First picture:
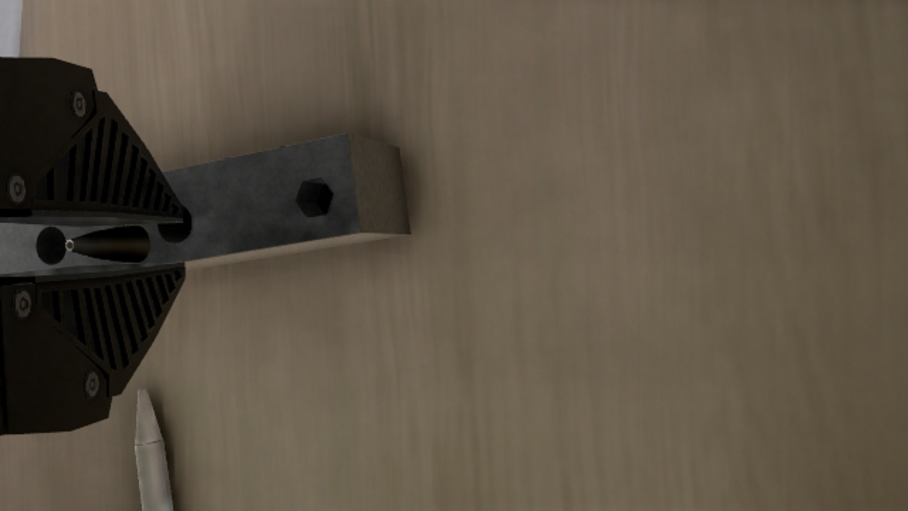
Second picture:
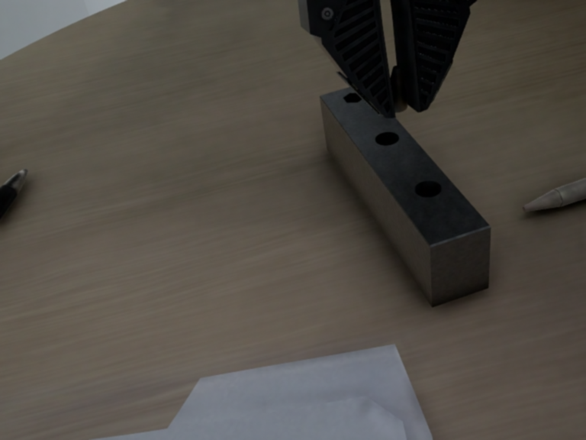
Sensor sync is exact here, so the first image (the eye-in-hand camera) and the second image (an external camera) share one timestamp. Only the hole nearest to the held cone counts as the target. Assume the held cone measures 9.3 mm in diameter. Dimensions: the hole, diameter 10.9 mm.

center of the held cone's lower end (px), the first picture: [136, 244]
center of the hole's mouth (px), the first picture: [174, 223]
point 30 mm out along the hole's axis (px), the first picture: [91, 220]
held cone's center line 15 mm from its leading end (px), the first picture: [87, 245]
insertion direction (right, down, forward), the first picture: [0.32, -0.01, 0.95]
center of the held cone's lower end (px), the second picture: [396, 106]
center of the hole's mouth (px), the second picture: [387, 138]
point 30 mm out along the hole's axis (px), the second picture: [382, 80]
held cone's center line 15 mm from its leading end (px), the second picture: [396, 77]
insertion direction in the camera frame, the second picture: [0.15, 0.76, 0.63]
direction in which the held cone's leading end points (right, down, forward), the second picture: [0.12, 0.71, 0.69]
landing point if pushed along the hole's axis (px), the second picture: [398, 135]
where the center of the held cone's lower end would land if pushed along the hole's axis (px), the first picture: [175, 244]

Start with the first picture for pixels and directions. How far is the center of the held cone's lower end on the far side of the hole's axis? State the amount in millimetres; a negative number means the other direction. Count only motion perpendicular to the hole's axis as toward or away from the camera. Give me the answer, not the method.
-0.5

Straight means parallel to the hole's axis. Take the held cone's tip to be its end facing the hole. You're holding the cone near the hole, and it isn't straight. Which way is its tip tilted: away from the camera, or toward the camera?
toward

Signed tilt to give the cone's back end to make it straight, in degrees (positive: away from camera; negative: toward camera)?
-5°

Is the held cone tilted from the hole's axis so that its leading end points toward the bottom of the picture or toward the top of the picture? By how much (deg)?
1 deg up
